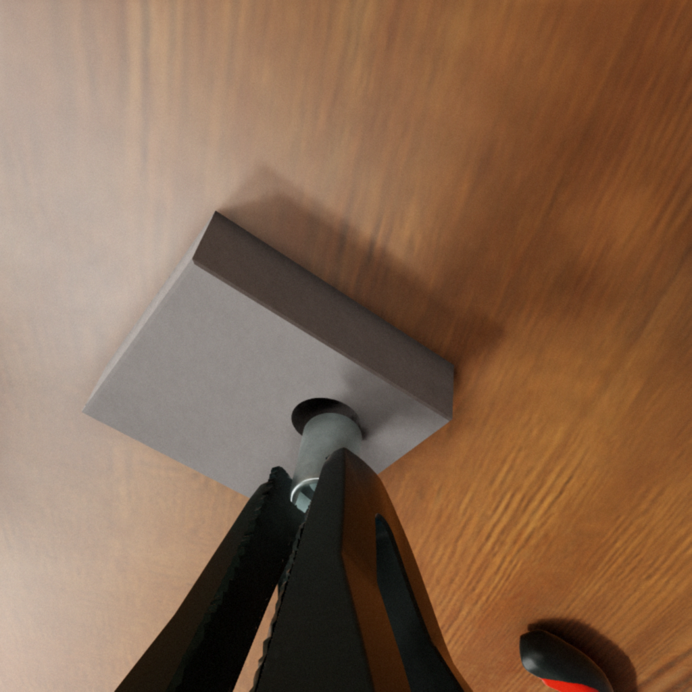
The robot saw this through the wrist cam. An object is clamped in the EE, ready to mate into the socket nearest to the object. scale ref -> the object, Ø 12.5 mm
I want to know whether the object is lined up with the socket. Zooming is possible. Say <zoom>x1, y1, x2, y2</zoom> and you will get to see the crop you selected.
<zoom>270, 340, 420, 490</zoom>
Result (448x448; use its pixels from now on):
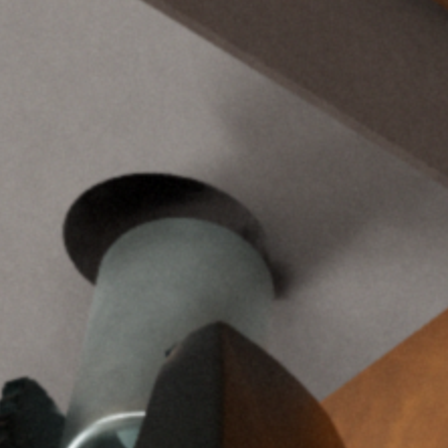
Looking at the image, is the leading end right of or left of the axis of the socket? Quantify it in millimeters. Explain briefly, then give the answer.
Leading end at x=186, y=284, socket at x=166, y=246
Gap along the axis ≈ 1.8 mm
Pushed straight in, it lands at x=189, y=265
Its miss has a component of 26.9 px right
Scale that way ≈ 14.15 px/mm
Offset = 26.9 / 14.15 = 1.9 mm
=> right, 1.9 mm
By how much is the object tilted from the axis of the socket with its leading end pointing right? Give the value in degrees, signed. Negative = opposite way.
-1
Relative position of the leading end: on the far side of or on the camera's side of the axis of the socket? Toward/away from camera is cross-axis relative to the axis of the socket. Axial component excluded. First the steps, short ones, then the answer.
Leading end at x=186, y=284, socket at x=166, y=246
Gap along the axis ≈ 1.8 mm
Pushed straight in, it lands at x=189, y=265
Its miss has a component of 14.6 px away from the camera
Scale that way ≈ 9.31 px/mm
Offset = 14.6 / 9.31 = 1.6 mm
=> far side
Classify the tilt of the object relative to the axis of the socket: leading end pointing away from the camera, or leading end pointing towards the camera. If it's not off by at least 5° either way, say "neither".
away
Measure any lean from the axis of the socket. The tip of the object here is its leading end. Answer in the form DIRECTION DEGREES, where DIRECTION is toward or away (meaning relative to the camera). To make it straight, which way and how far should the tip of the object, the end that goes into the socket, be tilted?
toward 11
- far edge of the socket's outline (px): x=153, y=312
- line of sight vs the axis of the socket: 49°
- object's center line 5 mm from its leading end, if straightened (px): x=176, y=339
